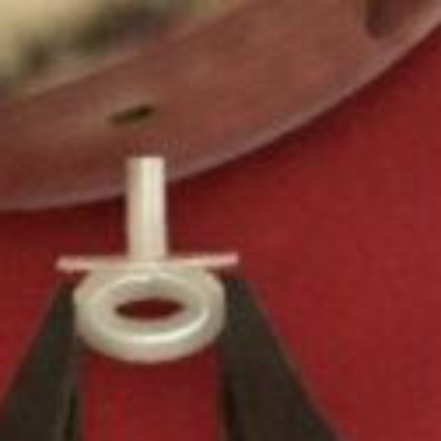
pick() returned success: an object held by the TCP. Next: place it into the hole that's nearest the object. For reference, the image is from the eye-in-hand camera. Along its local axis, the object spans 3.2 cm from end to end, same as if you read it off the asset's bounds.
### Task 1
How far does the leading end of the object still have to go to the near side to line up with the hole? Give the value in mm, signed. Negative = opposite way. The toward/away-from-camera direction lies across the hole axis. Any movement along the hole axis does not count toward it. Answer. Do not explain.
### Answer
7.7
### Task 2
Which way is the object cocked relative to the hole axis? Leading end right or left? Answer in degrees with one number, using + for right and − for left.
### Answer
16
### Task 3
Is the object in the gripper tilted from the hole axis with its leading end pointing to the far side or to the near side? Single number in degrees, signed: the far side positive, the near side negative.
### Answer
-5
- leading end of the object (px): [144, 158]
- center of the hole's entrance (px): [132, 117]
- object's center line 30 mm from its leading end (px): [150, 351]
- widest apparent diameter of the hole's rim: 43 px
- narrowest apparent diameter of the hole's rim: 10 px
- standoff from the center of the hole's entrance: 5.1 mm
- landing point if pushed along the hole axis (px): [134, 128]
